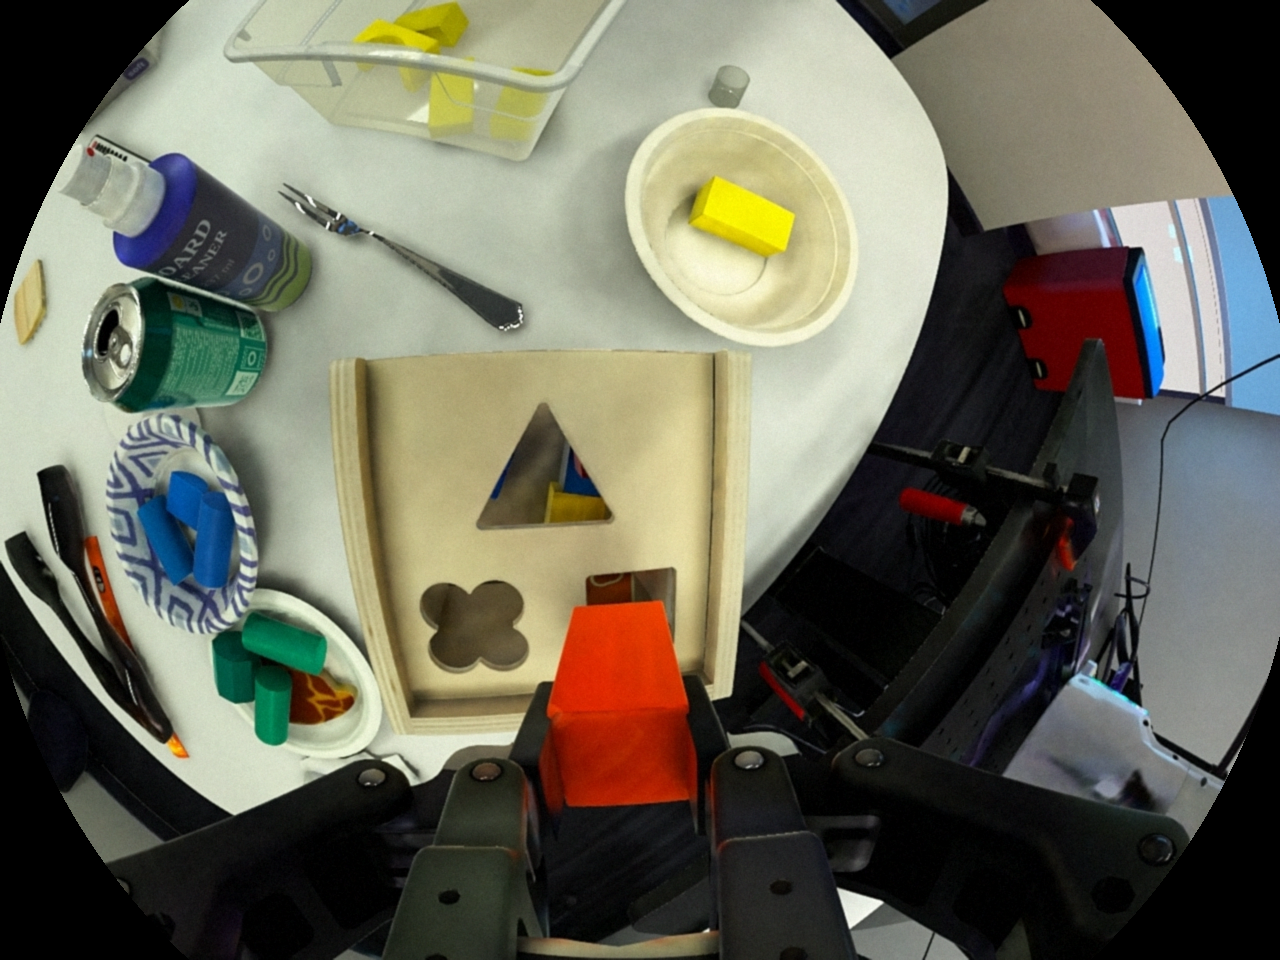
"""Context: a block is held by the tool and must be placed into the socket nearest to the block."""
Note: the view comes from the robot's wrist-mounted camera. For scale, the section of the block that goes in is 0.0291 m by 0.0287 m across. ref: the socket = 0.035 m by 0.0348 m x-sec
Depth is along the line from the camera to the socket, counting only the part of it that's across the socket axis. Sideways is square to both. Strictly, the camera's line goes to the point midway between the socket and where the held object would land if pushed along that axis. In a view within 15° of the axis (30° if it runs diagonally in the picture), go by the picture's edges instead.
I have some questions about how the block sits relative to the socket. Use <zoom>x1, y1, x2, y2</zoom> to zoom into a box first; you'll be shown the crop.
<zoom>490, 430, 820, 760</zoom>
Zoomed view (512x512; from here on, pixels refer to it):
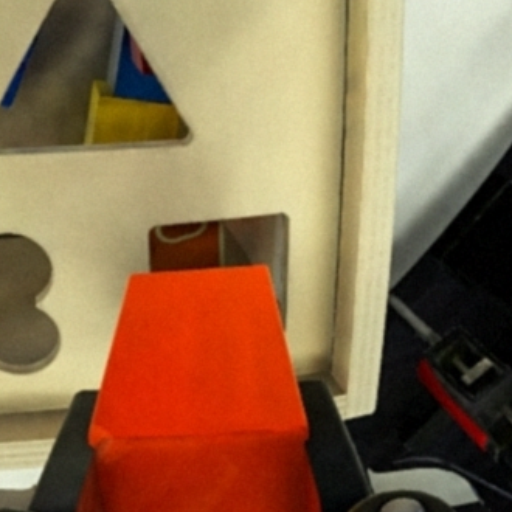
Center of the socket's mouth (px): (221, 284)
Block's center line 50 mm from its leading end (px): (208, 474)
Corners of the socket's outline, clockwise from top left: (148, 226), (289, 212), (285, 334), (154, 352)
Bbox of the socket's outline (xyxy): [148, 212, 289, 352]
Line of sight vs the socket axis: 30.7 deg
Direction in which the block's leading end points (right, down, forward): [-0.05, -0.10, 0.99]
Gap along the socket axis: 24 mm
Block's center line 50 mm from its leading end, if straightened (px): (278, 485)
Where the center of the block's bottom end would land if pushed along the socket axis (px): (181, 281)

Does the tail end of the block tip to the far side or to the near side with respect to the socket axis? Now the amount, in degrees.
Near side, 9.1 deg

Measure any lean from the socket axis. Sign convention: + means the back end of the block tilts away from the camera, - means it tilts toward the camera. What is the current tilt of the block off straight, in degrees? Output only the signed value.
-9.1

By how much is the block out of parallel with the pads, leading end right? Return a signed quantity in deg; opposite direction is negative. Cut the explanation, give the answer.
-0.5

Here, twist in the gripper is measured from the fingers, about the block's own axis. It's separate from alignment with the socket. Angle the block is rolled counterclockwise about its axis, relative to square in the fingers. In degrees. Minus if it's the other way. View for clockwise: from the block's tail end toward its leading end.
1.4

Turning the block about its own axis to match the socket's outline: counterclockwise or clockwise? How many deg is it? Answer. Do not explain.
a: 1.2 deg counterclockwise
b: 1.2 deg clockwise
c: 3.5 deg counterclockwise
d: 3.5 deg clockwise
d

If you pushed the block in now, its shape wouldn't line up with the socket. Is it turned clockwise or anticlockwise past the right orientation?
It's turned anticlockwise past it.

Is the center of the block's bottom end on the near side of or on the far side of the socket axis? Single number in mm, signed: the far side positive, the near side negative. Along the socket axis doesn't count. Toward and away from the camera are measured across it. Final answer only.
-6

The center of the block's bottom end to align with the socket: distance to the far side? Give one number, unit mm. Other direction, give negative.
6

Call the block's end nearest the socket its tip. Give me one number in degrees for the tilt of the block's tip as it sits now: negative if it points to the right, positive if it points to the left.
-9.6°

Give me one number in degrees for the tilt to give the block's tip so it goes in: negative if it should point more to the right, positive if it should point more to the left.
+9.6°

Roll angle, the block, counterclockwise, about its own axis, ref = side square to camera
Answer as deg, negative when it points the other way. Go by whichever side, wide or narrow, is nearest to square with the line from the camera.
3.9
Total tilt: 13.2 deg
